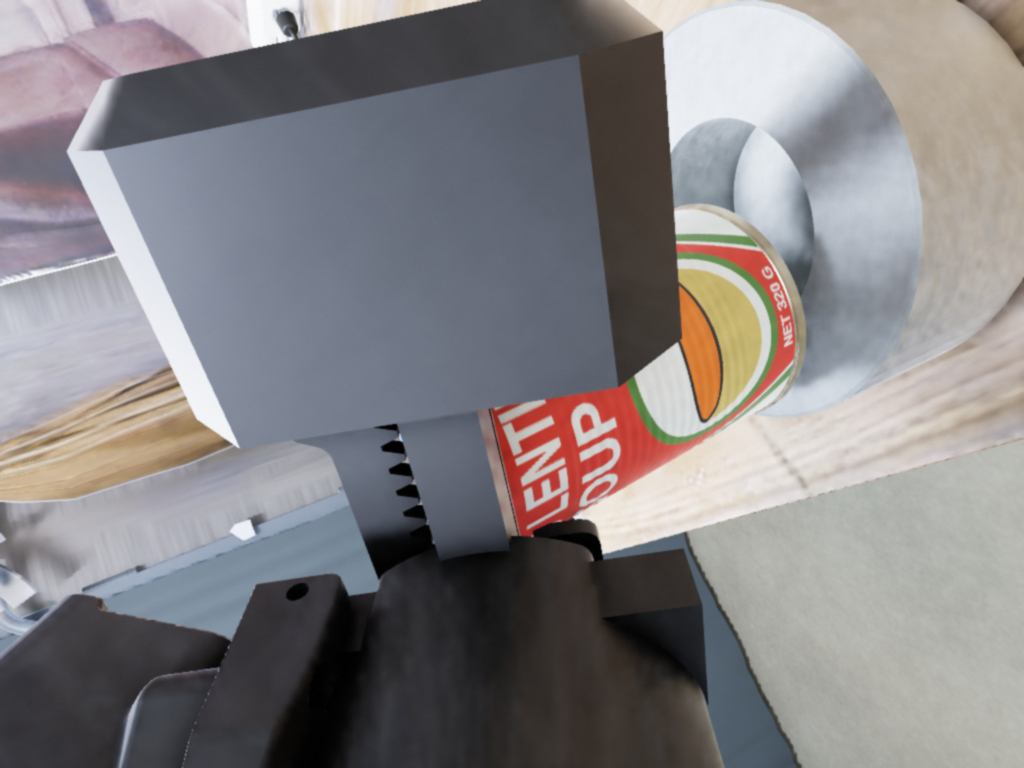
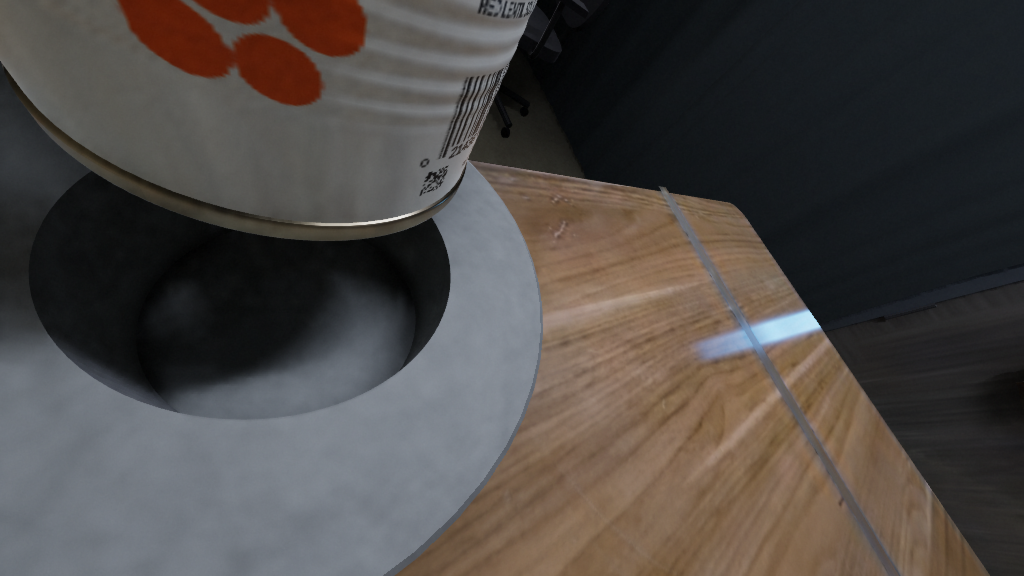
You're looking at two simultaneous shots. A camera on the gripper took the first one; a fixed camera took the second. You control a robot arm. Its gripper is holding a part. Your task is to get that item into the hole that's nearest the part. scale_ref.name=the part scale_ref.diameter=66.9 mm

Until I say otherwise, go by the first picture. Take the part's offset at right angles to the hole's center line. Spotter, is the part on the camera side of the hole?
Yes
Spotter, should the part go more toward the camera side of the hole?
No
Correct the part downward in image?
No
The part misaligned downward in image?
Yes
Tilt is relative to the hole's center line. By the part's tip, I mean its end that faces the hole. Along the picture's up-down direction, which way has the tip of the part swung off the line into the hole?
Upward
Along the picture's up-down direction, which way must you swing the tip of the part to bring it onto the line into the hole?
Downward
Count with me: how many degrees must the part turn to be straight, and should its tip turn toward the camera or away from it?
2 degrees, toward the camera.
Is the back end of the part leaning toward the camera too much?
Yes
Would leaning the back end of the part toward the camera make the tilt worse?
Yes
